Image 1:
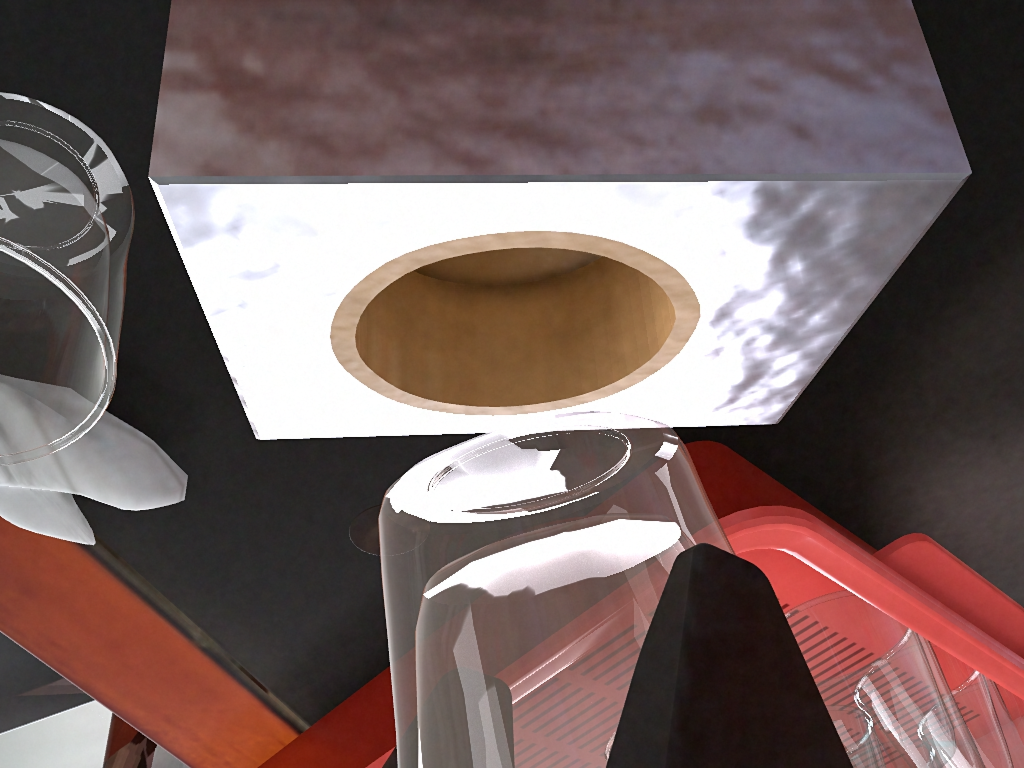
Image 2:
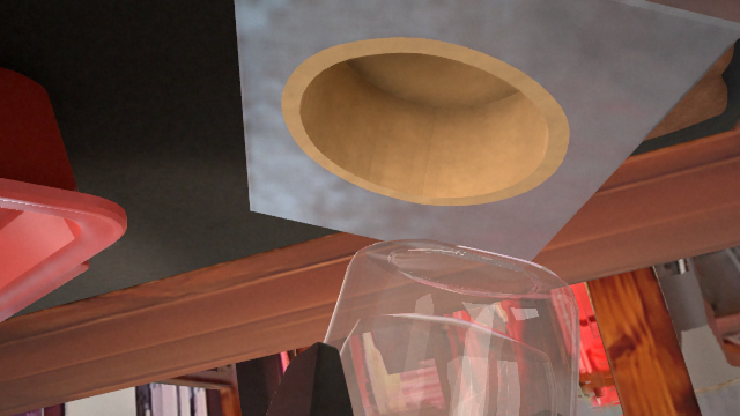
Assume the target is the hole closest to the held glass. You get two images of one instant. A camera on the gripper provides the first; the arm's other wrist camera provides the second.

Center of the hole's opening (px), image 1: (515, 338)
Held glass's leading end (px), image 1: (533, 467)
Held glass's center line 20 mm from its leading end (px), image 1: (564, 599)
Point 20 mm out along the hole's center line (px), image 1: (523, 444)
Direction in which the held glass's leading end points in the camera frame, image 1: [-0.20, -0.89, 0.42]
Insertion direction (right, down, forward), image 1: [-0.07, -0.89, 0.45]
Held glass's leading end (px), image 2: (464, 270)
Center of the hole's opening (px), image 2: (420, 136)
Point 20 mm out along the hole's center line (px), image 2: (406, 214)
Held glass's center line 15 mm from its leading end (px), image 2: (451, 342)
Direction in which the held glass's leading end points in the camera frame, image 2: [0.21, -0.92, 0.32]
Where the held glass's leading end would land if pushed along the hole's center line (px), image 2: (480, 149)
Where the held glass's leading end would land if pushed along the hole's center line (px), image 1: (519, 297)
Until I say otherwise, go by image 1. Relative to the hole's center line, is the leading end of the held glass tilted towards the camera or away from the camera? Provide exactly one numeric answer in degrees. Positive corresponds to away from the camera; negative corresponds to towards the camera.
-2
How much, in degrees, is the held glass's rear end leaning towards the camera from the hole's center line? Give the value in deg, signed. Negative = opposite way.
-2
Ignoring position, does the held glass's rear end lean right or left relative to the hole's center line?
Right
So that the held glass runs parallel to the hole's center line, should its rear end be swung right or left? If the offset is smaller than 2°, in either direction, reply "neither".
Left
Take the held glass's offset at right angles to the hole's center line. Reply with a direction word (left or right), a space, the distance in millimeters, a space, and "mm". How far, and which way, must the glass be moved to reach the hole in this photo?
left 1.3 mm
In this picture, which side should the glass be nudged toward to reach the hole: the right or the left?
It should be nudged toward the left.
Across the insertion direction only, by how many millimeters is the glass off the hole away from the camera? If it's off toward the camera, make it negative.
-13.5 mm
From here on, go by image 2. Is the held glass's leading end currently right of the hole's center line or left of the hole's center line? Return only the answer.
Right
